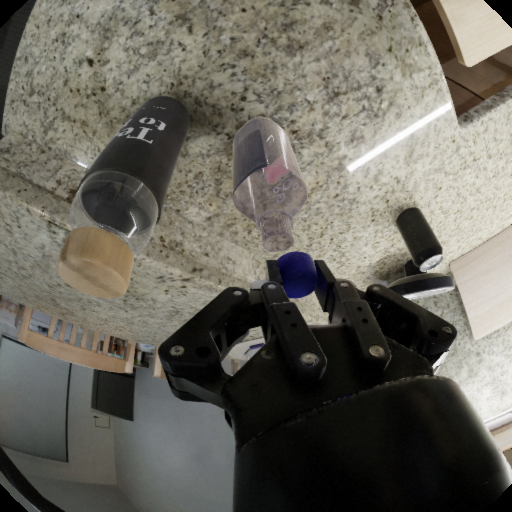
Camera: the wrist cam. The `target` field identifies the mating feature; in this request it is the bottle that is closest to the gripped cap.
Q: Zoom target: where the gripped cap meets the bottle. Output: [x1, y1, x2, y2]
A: [220, 190, 350, 320]
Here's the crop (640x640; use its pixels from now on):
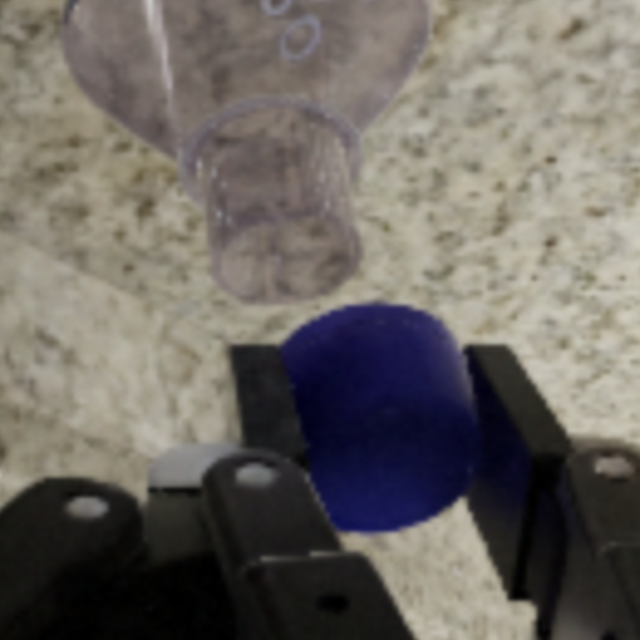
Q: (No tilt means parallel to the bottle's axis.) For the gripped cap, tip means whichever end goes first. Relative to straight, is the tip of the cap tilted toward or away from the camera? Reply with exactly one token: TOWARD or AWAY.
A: AWAY
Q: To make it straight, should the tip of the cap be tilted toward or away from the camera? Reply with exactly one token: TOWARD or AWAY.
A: TOWARD
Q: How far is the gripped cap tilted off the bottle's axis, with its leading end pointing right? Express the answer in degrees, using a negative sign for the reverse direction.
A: 0
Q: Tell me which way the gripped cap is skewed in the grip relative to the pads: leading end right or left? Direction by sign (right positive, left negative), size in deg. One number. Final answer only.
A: 0
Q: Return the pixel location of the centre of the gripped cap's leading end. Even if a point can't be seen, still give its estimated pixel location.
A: (365, 377)
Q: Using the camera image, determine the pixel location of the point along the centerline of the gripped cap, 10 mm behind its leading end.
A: (374, 426)
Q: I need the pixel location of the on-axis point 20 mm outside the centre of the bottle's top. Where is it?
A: (302, 363)
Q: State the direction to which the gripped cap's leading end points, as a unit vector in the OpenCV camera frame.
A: [-0.01, -0.67, 0.75]
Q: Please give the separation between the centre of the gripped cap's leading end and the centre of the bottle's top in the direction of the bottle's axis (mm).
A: 25.4 mm
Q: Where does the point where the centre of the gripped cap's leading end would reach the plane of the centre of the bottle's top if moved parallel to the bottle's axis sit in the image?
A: (339, 243)
